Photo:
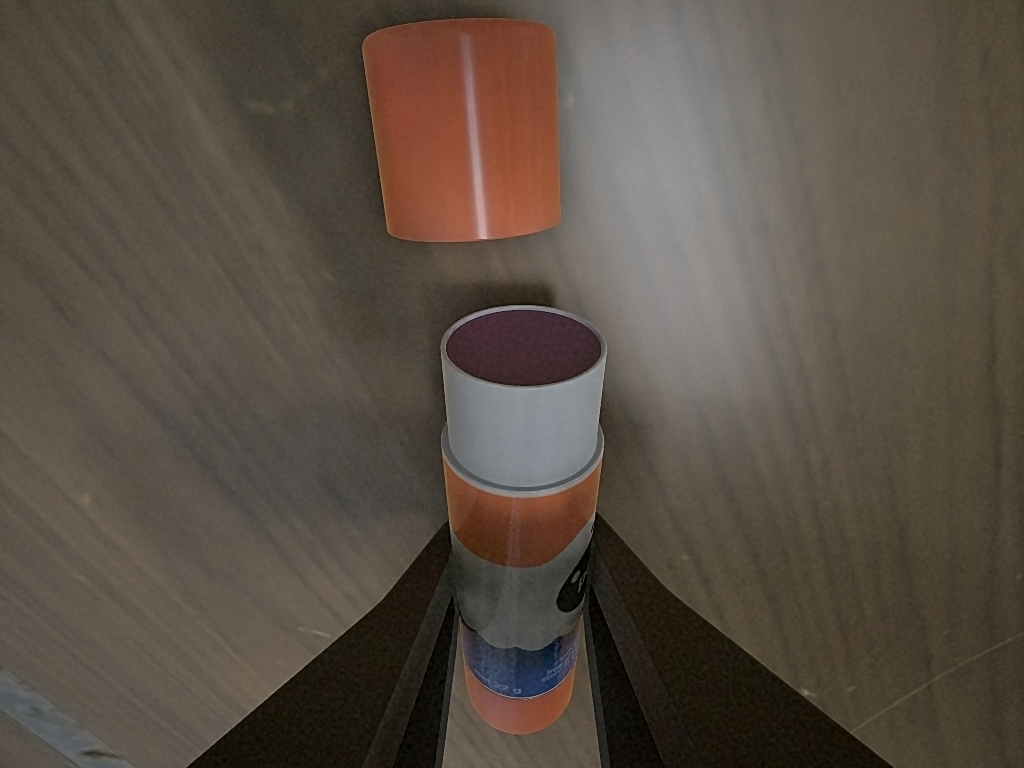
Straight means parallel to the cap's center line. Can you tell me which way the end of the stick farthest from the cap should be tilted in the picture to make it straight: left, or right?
Right
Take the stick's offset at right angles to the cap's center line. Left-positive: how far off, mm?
-6 mm
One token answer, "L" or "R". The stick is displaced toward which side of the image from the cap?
R
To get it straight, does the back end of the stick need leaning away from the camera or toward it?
Toward the camera
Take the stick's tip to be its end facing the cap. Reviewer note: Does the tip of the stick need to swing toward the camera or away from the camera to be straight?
The tip needs to swing 8° away from the camera.
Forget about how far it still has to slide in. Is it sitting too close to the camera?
Yes
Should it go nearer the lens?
No
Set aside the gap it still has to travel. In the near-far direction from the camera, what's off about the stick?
It's too near the camera.
